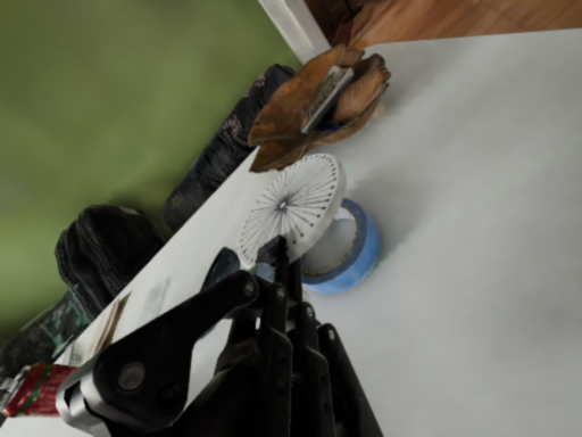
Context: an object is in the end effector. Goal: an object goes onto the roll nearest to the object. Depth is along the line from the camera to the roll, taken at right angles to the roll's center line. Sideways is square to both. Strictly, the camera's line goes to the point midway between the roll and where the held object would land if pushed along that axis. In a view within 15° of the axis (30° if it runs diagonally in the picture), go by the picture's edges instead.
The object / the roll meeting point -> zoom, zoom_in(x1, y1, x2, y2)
zoom_in(190, 110, 490, 410)
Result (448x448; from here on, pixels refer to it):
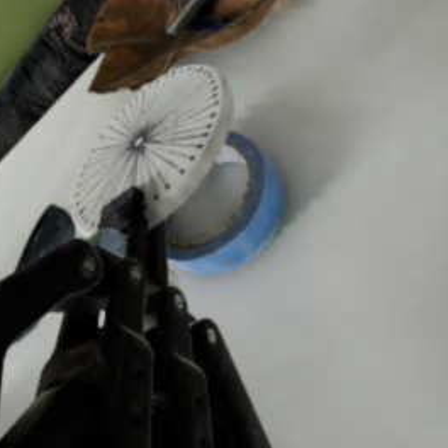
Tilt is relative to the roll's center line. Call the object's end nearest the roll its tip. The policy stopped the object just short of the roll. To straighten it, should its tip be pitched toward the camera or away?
Its tip should be pitched away from the camera.
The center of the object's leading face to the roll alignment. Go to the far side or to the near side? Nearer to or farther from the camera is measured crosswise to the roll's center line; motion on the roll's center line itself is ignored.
far side
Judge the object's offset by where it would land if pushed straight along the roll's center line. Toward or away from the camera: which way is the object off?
Toward the camera
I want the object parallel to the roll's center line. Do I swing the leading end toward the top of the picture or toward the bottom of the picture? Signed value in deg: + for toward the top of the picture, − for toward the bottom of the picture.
1
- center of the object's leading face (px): [148, 151]
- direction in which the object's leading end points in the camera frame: [0.67, 0.56, 0.49]
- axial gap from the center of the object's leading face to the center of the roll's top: 60.6 mm
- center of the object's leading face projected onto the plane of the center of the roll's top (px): [210, 202]
